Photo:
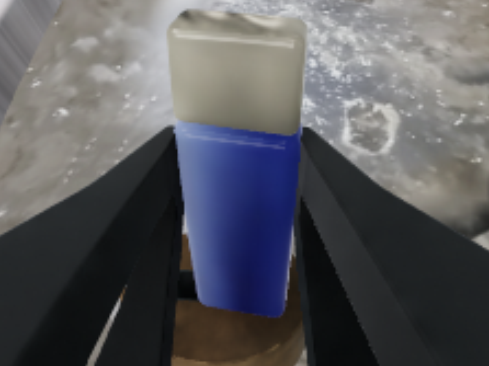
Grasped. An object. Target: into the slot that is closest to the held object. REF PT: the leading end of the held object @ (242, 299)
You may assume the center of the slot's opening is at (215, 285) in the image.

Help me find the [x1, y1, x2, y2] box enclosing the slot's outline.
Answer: [172, 271, 258, 300]

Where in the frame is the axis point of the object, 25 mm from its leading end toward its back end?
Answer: (242, 243)

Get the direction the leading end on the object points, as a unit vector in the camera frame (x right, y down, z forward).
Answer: [-0.05, 0.83, 0.55]

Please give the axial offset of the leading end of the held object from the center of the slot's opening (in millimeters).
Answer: 1.1

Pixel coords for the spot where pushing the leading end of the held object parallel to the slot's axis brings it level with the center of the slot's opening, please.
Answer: (242, 302)

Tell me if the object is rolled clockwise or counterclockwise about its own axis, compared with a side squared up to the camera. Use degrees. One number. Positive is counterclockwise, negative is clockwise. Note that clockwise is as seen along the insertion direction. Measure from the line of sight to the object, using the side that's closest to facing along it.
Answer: -12

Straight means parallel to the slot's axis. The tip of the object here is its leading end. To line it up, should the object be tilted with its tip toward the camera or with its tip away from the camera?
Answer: Tilt it 10° with its tip toward the camera.

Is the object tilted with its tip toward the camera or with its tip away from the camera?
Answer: It's tilted 10° with its tip away from the camera.

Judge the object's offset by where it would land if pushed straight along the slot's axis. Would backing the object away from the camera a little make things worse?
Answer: No

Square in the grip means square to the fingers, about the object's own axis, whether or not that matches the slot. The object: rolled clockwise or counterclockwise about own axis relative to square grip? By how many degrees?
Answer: 12° clockwise

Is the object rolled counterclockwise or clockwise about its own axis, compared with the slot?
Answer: clockwise

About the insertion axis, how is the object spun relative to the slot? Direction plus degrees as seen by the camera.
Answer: CW 11°
